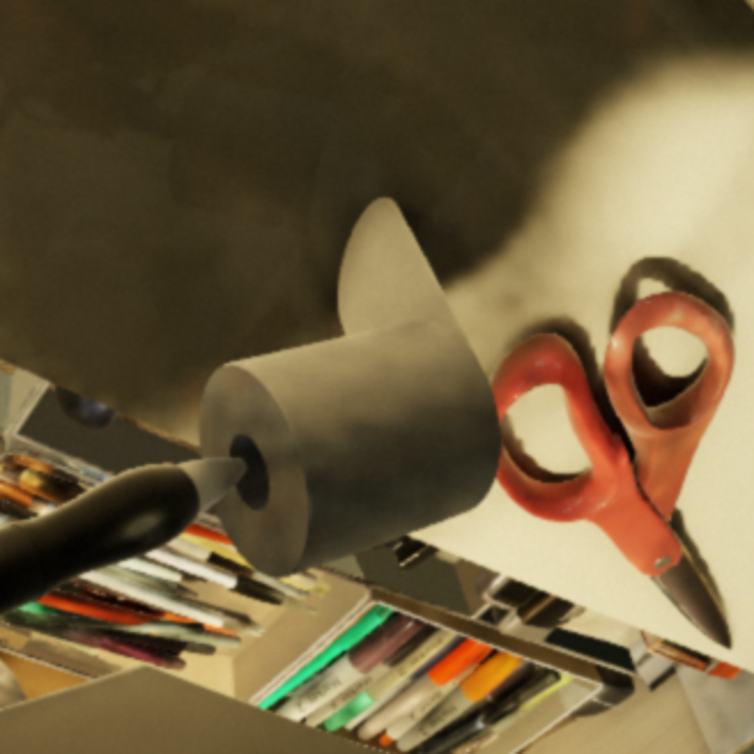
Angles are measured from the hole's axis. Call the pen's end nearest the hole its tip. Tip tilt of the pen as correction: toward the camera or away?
As correction, the tip should be tilted 19° toward the camera.
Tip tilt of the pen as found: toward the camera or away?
As found, the tip is tilted 19° away from the camera.
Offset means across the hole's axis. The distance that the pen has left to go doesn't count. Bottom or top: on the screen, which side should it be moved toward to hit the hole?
bottom
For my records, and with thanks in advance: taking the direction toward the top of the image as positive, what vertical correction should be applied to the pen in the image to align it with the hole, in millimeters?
-2 mm
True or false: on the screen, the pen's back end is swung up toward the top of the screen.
False
